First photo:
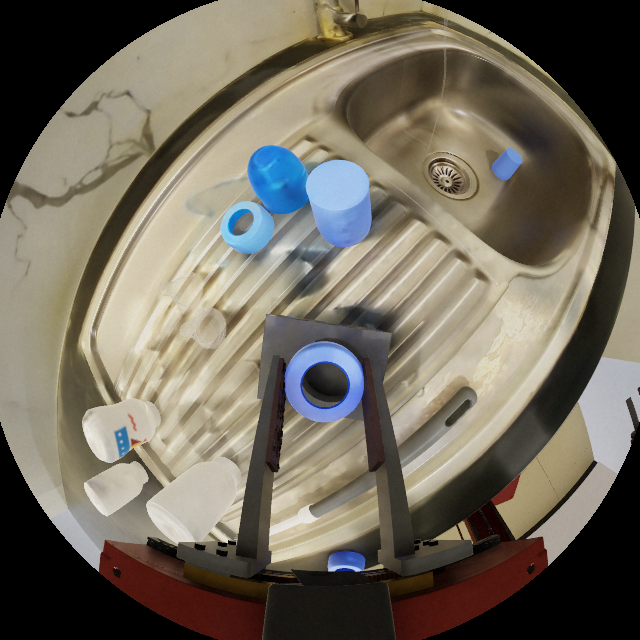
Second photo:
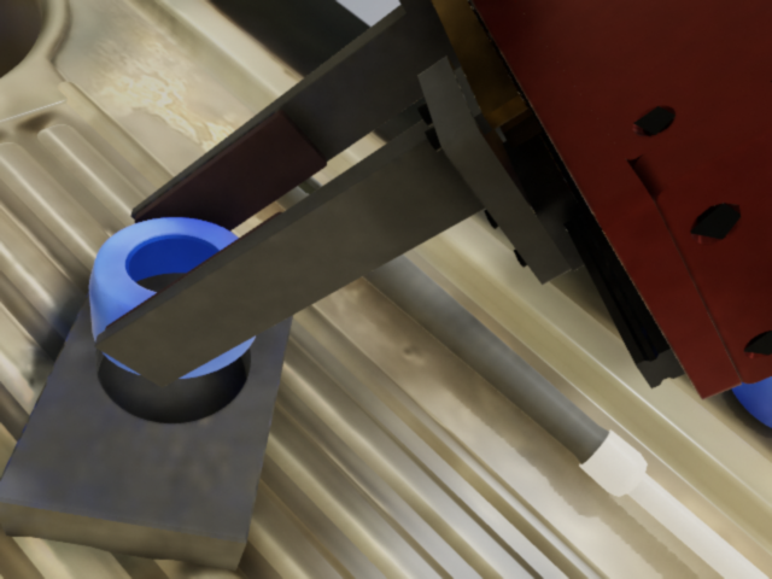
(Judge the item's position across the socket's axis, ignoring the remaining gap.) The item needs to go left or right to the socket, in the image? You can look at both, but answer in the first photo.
Right
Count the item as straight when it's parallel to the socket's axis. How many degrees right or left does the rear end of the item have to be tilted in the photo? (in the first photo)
10° left.
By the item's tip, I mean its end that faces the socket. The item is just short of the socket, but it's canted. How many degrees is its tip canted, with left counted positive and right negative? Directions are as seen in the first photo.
+10°
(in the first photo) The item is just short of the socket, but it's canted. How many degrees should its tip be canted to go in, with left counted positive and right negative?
-10°
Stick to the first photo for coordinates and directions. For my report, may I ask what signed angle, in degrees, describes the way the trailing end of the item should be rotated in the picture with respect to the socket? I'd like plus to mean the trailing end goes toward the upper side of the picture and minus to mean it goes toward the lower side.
-5°
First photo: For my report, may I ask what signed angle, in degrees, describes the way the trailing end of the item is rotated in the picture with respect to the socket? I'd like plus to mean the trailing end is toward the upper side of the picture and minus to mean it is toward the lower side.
+5°
